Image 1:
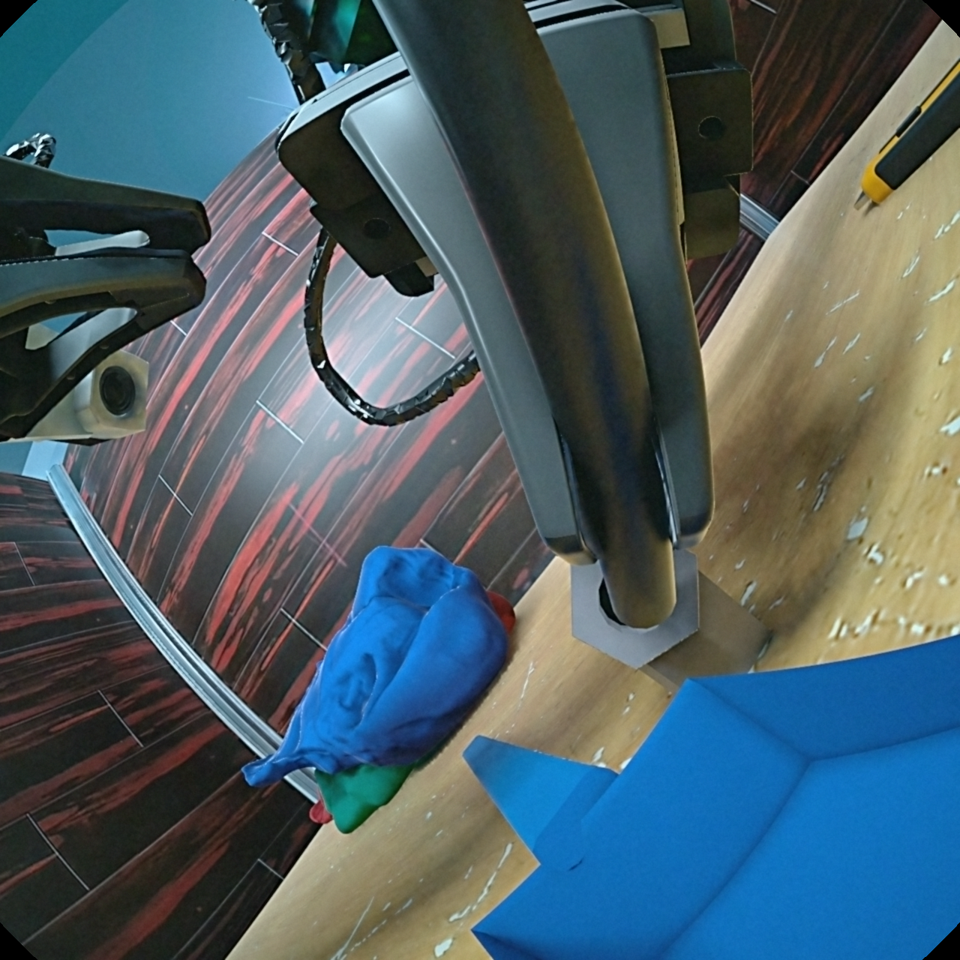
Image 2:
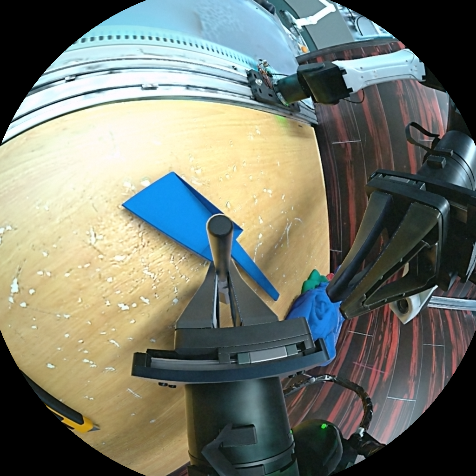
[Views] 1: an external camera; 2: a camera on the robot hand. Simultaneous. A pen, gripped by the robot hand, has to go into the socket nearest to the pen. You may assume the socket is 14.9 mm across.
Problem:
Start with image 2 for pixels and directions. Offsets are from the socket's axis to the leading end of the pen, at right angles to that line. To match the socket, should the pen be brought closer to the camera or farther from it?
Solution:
Closer
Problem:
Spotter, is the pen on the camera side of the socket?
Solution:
No
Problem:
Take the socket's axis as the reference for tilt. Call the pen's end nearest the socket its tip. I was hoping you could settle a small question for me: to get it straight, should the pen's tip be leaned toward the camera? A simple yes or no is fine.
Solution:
Yes
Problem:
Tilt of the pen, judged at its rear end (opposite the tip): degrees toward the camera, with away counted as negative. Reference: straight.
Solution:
37.1°
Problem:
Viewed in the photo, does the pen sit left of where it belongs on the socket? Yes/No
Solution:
Yes
